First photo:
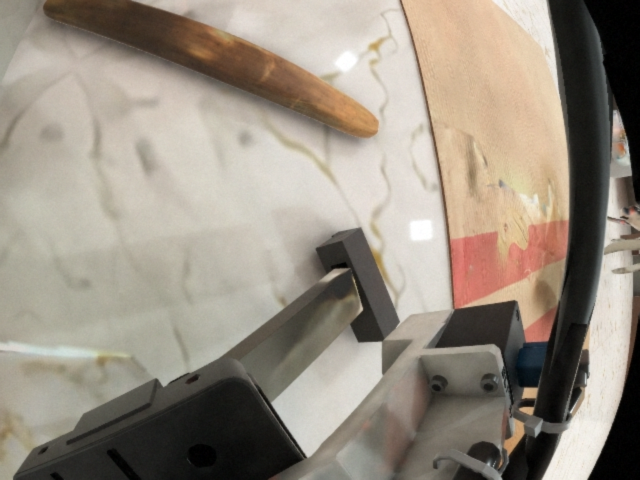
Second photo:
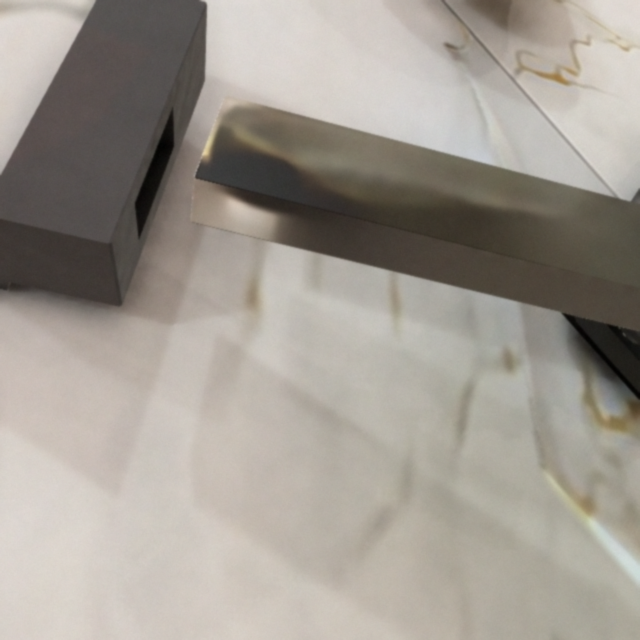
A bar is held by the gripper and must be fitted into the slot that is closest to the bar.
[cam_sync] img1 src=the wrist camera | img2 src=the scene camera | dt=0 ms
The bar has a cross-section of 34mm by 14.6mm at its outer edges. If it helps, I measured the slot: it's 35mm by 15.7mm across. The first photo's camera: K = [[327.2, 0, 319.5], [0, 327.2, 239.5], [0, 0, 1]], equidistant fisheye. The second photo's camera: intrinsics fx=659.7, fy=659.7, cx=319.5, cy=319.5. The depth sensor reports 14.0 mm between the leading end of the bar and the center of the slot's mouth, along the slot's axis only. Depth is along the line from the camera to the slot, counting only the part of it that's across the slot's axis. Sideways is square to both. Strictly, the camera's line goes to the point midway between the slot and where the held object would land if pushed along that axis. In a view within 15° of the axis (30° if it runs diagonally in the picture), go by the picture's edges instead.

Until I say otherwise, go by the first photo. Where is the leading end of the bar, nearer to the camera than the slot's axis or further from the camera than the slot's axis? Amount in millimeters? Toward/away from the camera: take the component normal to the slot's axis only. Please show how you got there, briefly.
The first photo: leading end at [349, 289], slot at [346, 284]
The second photo: leading end at [207, 156], slot at [156, 172]
Let g be the gap along the axis, d the offset away from the first photo's camera, and s the offset downward in the first photo
s ≈ 4.1 mm
In the first photo it looks 1.3 mm out along the axis: 0.69 g + 0.73 d - 0.01 s = 1.3
In the second photo it looks 11.6 mm out along the axis: 0.98 g + 0.2 d + 0.05 s = 11.6
Solving: g = 13.9 mm, d = -11.3 mm
Answer: Nearer, 11.3 mm
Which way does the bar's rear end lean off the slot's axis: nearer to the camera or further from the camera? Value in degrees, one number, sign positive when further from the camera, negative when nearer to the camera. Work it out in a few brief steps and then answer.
Leading end at [349, 289]
50 mm back along its center line: [307, 327]
If it were straight, that would be at [308, 327]
The difference has a component of 1.1 px further from the camera
At about 0.96 px/mm, that's 1.1 / 0.96 = 1.1 mm
Its rear end leans asin(1.1 / 50) = 1° that way, so its leading end points nearer to the camera
Answer: +1
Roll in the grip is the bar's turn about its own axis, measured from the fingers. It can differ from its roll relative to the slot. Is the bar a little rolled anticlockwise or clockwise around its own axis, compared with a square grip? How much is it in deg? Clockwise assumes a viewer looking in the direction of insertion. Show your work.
Across its leading end, its midline runs from [342, 268] to [355, 309]
Square in the fingers, that would run from [339, 268] to [358, 309]
So it's rolled about 10° clockwise
Answer: Clockwise, 10°
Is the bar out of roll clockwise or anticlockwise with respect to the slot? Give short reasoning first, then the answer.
Across its leading end, its midline runs from [342, 268] to [355, 309]
Matched to the slot, that would run from [339, 268] to [358, 309]
So it's rolled about 9° clockwise
Answer: Clockwise
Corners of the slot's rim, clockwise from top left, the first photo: [330, 265], [345, 262], [363, 302], [347, 304]
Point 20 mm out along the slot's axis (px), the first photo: [332, 296]
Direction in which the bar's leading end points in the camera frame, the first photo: [0.58, -0.37, 0.72]
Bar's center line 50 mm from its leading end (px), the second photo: [397, 204]
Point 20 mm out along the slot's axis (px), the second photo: [229, 189]
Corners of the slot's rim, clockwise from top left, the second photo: [173, 105], [174, 146], [138, 240], [134, 203]
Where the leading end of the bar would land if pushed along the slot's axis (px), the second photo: [152, 143]
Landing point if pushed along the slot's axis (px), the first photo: [358, 280]
